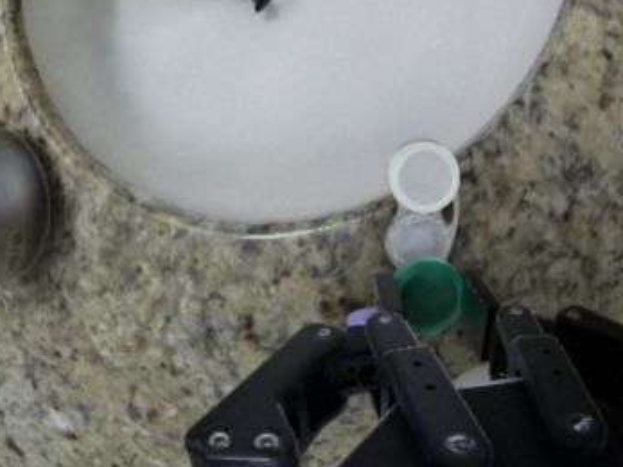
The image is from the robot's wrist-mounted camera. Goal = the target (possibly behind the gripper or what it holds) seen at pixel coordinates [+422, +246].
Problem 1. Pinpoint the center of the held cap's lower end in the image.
(424, 291)
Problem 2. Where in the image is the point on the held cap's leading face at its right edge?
(460, 290)
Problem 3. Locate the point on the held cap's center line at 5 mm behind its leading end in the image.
(426, 295)
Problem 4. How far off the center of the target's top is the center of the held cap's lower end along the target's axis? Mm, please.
Can't tell exactly at this size: roughly 7 to 27 mm. A closer look would help.
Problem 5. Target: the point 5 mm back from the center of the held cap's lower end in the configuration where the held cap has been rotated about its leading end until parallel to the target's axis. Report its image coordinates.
(426, 295)
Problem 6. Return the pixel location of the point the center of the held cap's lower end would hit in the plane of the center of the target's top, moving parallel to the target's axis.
(415, 275)
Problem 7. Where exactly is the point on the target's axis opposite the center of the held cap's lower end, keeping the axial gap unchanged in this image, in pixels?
(431, 258)
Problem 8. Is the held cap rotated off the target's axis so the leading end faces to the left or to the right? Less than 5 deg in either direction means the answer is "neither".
neither
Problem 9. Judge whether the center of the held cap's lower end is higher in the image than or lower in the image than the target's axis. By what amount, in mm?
14 mm lower
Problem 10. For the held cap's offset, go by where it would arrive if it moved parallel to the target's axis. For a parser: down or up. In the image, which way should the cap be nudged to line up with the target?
up
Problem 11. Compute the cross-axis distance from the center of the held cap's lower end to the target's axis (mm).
14
